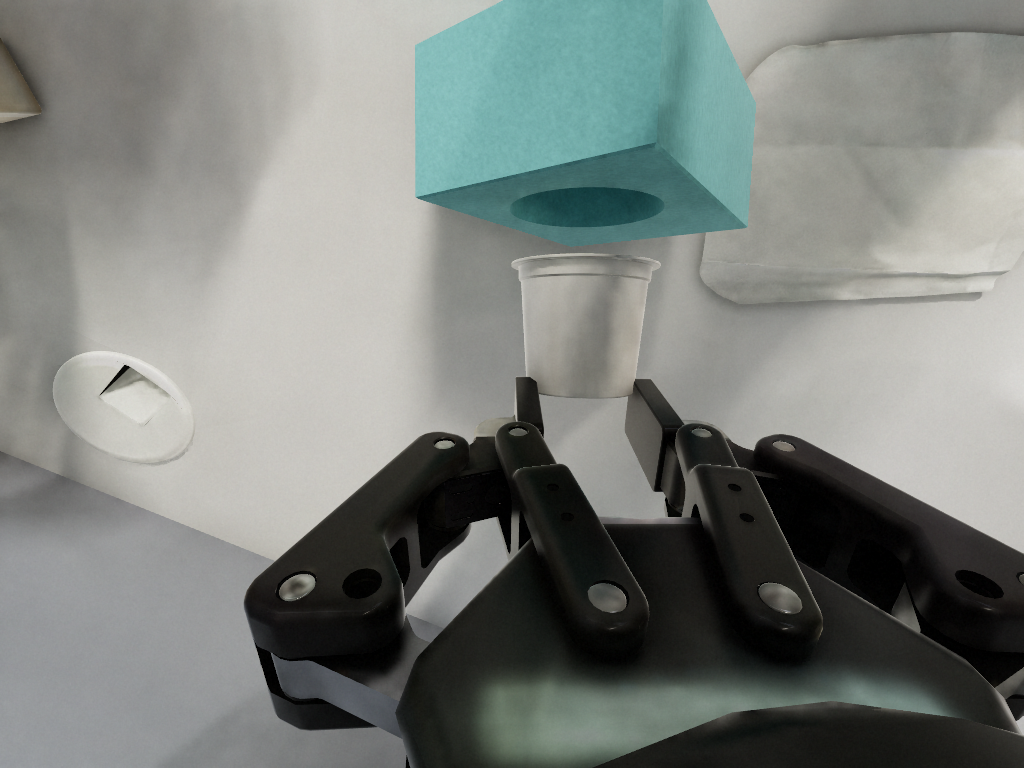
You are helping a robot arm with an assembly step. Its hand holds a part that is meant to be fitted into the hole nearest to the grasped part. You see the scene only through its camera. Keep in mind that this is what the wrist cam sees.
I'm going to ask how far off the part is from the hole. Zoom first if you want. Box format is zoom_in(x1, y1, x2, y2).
zoom_in(500, 130, 800, 430)
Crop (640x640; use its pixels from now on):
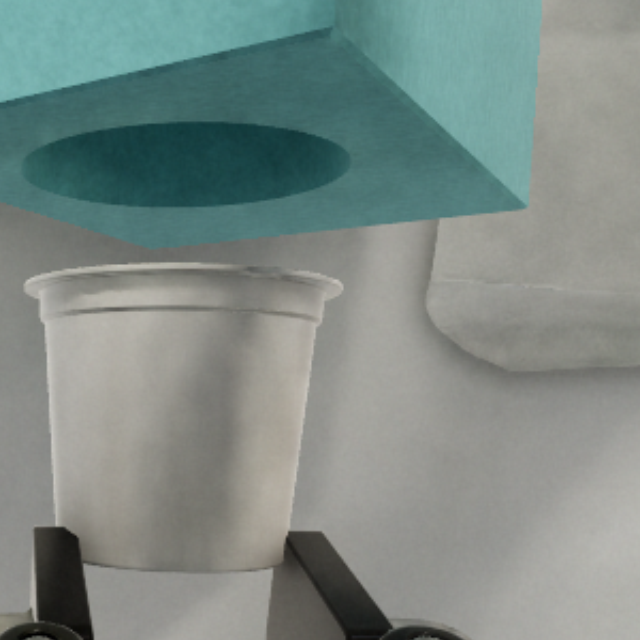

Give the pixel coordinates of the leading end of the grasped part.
(179, 287)

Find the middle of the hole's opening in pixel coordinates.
(181, 171)

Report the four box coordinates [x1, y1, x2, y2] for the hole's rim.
[20, 121, 351, 207]

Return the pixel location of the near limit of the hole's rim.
(183, 122)

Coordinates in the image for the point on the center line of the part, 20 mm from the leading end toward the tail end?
(174, 412)

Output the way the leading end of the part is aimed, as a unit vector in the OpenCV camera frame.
[0.02, -0.99, -0.11]

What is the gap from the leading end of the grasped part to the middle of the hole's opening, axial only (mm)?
19.9 mm

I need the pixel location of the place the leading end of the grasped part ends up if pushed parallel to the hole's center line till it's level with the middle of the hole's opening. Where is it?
(184, 160)

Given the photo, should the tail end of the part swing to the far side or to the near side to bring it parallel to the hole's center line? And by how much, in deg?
0°

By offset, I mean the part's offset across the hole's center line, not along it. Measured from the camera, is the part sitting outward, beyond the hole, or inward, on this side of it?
Inward

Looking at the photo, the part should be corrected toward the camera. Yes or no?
No

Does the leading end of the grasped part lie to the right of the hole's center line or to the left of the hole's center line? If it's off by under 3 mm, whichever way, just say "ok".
ok

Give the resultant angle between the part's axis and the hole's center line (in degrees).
0°
